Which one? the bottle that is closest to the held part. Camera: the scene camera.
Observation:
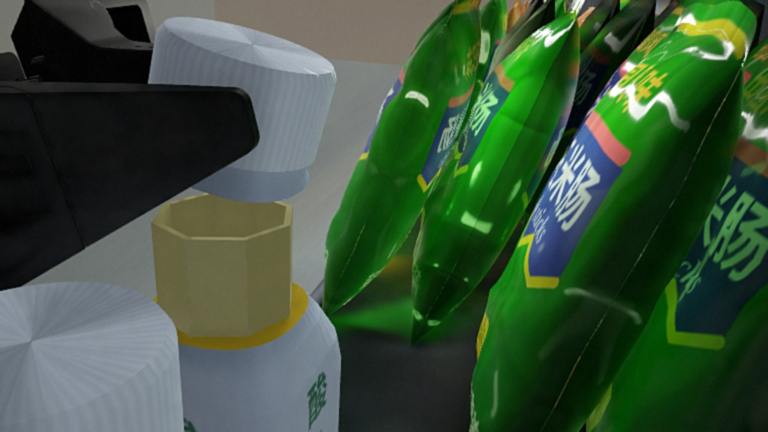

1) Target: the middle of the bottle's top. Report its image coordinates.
(225, 213)
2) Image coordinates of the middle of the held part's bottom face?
(226, 161)
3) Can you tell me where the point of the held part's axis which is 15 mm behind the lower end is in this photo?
(240, 97)
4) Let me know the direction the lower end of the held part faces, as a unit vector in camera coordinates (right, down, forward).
[-0.30, 0.87, 0.38]
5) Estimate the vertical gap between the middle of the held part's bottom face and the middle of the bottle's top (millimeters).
11
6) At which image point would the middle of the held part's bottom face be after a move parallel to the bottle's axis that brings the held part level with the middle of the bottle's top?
(228, 209)
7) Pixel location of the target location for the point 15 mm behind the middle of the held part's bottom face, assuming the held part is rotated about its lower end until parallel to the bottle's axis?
(224, 93)
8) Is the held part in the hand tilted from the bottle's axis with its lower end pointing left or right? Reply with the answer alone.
left
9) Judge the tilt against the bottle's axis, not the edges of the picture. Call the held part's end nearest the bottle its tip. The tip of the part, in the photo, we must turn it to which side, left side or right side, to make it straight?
right
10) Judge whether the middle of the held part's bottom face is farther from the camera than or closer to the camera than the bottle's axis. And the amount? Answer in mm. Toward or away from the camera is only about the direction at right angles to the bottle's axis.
3 mm farther
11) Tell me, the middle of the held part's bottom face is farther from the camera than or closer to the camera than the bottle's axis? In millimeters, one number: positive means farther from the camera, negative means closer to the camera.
3
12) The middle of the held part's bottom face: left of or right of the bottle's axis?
right
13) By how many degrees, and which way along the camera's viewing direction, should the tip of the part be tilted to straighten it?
6° toward the camera
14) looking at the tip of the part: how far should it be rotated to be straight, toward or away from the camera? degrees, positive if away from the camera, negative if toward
-6°
